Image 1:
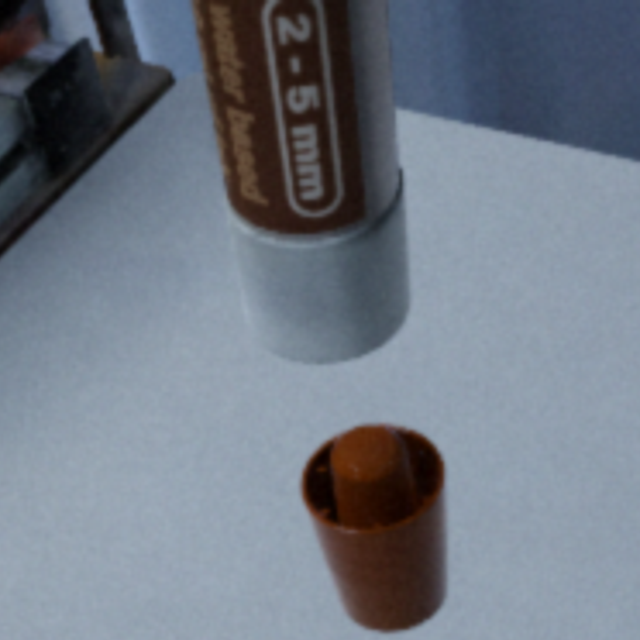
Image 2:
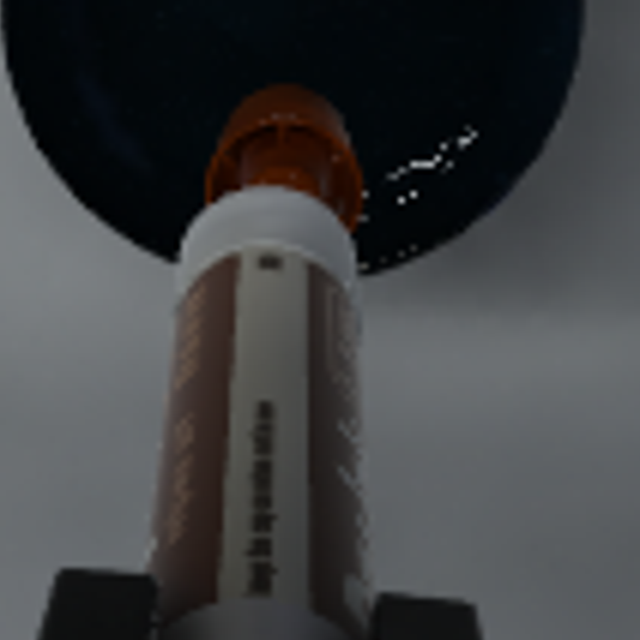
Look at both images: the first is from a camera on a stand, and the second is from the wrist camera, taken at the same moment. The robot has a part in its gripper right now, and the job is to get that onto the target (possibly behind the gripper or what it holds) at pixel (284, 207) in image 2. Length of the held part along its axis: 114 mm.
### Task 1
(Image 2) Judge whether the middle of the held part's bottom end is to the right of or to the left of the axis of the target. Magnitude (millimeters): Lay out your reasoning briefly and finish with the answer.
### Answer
Leading end at [267, 268], target at [284, 207]
Gap along the axis ≈ 23.3 mm
Pushed straight on, it lands at [269, 203]
Its miss has a component of 14.7 px to the left
Scale that way ≈ 9.05 px/mm
Offset = 14.7 / 9.05 = 1.6 mm
Final answer: 1.6 mm left
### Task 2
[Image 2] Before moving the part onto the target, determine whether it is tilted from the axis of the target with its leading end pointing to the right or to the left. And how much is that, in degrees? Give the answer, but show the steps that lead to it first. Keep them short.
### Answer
Leading end at [267, 268]
50 mm back along its center line: [261, 497]
If it were straight, that would be at [263, 459]
The difference has a component of 2.1 px to the left
At about 12.56 px/mm, that's 2.1 / 12.56 = 0.2 mm
Its back end leans asin(0.2 / 50) = 0° that way
Final answer: 0°
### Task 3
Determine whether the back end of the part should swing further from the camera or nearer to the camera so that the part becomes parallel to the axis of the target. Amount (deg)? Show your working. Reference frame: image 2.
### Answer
Leading end at [267, 268]
50 mm back along its center line: [261, 497]
If it were straight, that would be at [263, 459]
The difference has a component of 37.9 px further from the camera
At about 11.6 px/mm, that's 37.9 / 11.6 = 3.3 mm
Its back end leans asin(3.3 / 50) = 4° that way, so its leading end points nearer to the camera
Final answer: 4° nearer
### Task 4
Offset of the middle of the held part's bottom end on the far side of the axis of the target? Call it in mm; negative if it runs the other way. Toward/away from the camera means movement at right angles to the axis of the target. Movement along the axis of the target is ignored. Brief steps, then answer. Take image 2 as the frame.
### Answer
Image 2: leading end at [267, 268], target at [284, 207]
Image 1: leading end at [328, 306], target at [366, 445]
Let g be the gap along the axis, d the offset away from image 2's camera, and s the offset to the right in image 2
s ≈ -1.6 mm
In image 2 it looks 6.1 mm out along the axis: 0.28 g + 0.96 d + 0.01 s = 6.1
In image 1 it looks 15.5 mm out along the axis: 0.7 g - 0.41 d + 0.59 s = 15.5
Solving: g = 23.3 mm, d = -0.4 mm
Final answer: -0.4
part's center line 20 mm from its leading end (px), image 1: [308, 151]
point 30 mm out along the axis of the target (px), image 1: [329, 247]
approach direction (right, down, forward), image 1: [0.17, 0.60, 0.78]
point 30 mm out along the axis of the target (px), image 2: [284, 293]
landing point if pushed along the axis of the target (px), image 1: [356, 454]
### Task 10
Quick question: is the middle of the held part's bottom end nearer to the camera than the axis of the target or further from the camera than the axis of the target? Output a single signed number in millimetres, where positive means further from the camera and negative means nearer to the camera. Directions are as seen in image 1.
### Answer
-1.1
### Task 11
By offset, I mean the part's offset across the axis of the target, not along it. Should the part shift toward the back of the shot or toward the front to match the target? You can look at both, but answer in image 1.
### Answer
Toward the back
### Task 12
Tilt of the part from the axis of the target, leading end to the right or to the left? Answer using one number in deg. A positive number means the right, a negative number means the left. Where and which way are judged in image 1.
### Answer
-3
